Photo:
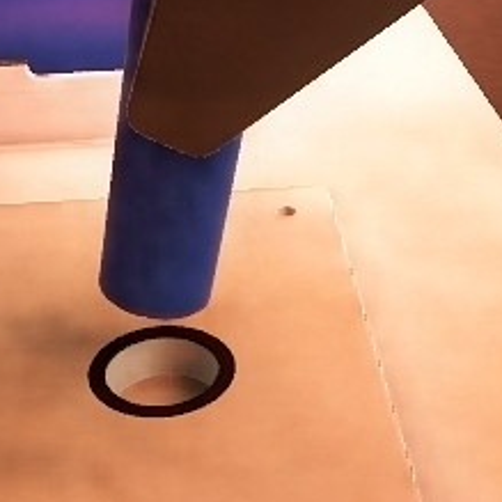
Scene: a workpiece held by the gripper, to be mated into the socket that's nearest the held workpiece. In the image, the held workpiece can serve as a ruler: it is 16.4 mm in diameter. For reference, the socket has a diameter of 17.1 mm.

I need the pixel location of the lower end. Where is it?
[154, 288]
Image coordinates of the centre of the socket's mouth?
[161, 368]
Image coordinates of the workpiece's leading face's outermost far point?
[152, 258]
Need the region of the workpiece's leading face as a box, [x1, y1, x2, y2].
[98, 258, 210, 322]
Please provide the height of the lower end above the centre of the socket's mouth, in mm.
13 mm
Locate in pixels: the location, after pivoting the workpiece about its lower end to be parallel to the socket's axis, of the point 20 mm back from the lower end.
[143, 163]
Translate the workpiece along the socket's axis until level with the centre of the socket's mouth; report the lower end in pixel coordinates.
[161, 357]
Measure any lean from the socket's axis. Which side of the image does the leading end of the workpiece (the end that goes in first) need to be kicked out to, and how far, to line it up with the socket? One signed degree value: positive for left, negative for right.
-12°
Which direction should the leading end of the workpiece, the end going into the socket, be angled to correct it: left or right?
right
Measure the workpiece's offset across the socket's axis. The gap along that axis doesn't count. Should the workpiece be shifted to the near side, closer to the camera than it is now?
Yes
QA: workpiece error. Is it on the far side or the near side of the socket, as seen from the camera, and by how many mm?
Far side, 3 mm
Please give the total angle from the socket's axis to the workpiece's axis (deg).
12 degrees
